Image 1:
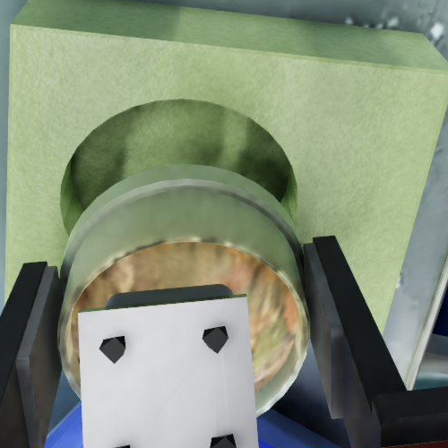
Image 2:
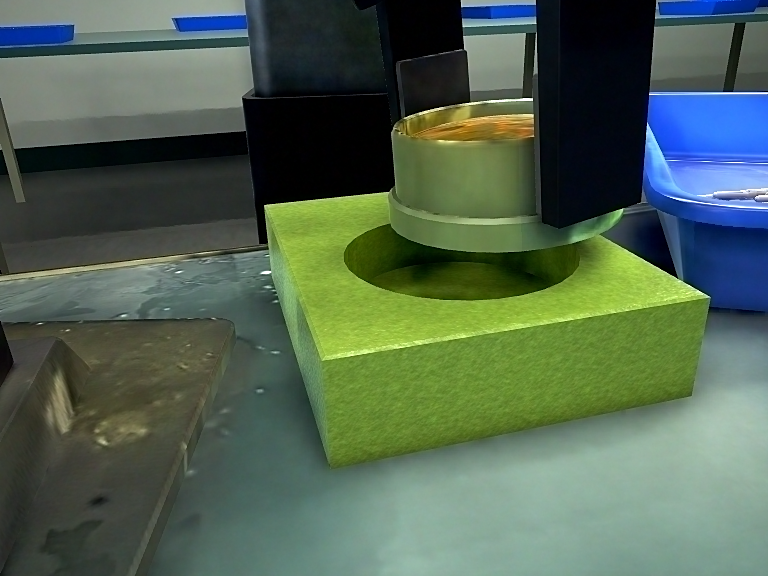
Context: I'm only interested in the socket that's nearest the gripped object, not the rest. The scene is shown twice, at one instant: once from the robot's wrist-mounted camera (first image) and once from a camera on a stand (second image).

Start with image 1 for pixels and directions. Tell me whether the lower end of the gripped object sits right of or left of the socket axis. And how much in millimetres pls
Right, 2.0 mm
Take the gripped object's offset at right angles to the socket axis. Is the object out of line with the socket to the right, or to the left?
right
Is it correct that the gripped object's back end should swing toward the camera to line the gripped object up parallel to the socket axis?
No
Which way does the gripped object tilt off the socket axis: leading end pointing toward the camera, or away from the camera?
Away
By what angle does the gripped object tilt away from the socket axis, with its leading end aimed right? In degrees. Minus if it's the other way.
-1
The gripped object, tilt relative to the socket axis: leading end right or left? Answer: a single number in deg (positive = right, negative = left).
-1
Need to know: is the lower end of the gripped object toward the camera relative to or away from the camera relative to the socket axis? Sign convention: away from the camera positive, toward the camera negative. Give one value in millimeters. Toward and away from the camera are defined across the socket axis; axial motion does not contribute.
16.5
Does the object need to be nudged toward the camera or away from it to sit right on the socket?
Toward it
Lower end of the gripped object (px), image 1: (184, 268)
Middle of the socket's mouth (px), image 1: (180, 204)
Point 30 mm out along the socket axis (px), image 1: (177, 272)
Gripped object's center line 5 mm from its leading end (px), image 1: (184, 279)
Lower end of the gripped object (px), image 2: (502, 213)
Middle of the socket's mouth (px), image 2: (459, 250)
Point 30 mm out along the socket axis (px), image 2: (461, 158)
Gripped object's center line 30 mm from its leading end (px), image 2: (500, 120)
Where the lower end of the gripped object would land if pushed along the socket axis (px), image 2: (501, 241)
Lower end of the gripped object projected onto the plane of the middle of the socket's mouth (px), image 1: (185, 247)
